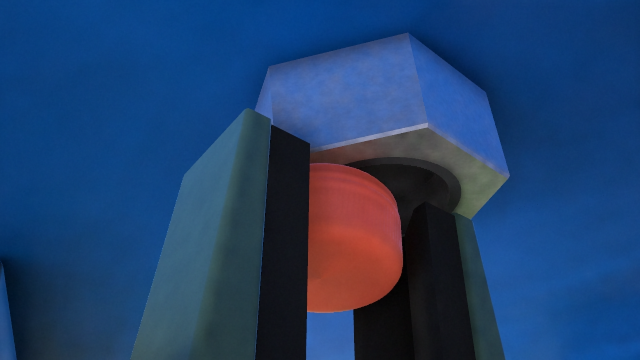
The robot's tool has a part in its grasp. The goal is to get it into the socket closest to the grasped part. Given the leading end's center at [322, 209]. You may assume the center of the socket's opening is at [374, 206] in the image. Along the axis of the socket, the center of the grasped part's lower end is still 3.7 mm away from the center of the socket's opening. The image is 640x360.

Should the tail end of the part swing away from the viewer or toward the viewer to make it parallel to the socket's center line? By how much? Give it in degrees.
Away, 8.1°
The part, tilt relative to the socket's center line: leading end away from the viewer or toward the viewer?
Away
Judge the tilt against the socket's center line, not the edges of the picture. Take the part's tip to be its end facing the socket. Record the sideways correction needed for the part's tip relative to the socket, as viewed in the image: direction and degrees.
Left, 6.0°
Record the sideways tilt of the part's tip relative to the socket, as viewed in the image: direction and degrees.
Right, 6.0°
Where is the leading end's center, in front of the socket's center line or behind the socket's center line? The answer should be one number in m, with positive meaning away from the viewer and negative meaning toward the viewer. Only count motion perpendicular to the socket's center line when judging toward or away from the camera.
-0.0081
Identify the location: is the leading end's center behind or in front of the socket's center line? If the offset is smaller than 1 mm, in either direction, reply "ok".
In front
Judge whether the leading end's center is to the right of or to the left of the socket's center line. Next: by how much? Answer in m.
Left, 0.0099 m
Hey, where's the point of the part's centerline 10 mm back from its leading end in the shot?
[321, 254]
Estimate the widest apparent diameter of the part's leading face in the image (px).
149 px
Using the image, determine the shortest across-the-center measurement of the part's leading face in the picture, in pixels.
90 px
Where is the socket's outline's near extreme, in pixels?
[371, 165]
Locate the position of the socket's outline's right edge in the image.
[450, 196]
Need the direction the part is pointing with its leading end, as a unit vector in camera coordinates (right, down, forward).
[0.02, -0.77, 0.64]
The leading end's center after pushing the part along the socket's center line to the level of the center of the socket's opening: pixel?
[321, 192]
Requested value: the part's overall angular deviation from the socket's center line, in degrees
10.1°
